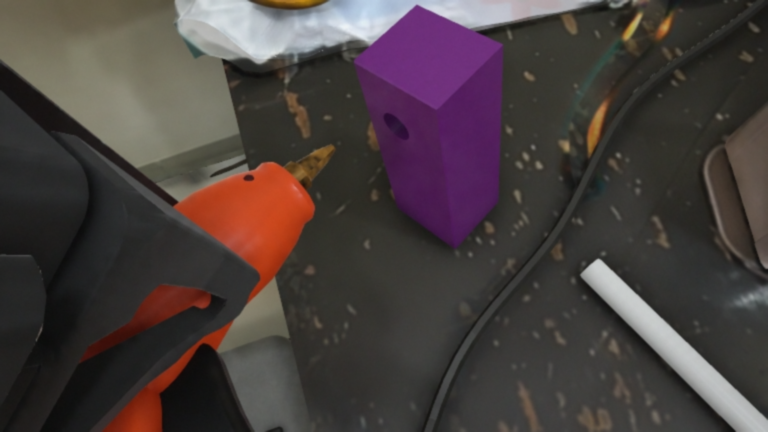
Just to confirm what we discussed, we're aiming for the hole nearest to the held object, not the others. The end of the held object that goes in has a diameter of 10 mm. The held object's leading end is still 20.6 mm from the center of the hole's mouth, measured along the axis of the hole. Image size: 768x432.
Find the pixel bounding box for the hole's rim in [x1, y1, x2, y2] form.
[383, 113, 409, 139]

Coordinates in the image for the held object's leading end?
(332, 147)

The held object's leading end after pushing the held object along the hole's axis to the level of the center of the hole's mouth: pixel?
(376, 106)

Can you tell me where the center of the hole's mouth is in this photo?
(396, 126)

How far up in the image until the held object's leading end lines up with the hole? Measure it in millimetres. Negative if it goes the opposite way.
-9

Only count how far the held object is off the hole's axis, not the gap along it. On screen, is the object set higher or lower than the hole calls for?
higher

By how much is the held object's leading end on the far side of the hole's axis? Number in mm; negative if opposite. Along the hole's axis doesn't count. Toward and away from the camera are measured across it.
0

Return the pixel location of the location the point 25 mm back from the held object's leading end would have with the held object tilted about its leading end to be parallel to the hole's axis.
(275, 201)

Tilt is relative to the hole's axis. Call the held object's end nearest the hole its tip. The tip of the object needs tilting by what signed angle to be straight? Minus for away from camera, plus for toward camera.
+6°

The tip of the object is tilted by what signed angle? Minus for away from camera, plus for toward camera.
-6°

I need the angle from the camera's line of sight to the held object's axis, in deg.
68

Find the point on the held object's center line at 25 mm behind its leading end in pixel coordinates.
(273, 196)

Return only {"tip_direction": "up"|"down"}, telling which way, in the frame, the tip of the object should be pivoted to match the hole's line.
{"tip_direction": "up"}

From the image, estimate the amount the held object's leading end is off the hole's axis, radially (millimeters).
9

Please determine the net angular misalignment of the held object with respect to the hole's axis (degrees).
7
